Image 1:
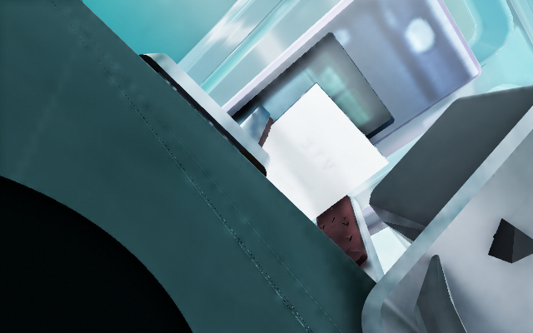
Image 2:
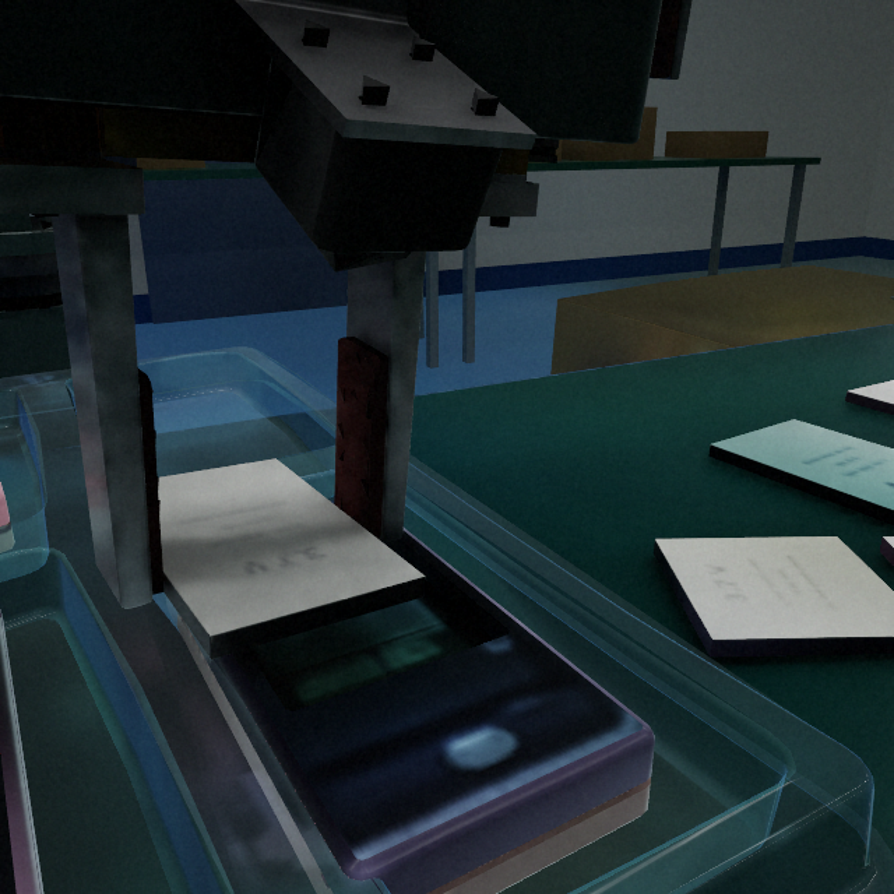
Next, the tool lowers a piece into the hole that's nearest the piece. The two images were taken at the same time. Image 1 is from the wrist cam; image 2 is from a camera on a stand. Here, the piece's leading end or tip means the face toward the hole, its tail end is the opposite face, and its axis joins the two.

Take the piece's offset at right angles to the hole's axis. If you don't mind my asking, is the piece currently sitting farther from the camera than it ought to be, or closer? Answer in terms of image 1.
farther

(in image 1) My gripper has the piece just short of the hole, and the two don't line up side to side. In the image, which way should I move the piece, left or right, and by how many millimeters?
Right, 0.9 mm

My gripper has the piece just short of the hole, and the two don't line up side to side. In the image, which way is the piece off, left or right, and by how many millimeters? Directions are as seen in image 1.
Left, 0.9 mm

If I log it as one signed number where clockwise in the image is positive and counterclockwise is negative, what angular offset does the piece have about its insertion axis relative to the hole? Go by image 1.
-4°

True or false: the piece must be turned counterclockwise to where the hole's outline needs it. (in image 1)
False

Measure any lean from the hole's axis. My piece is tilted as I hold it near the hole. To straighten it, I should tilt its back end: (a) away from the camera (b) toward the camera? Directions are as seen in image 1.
a
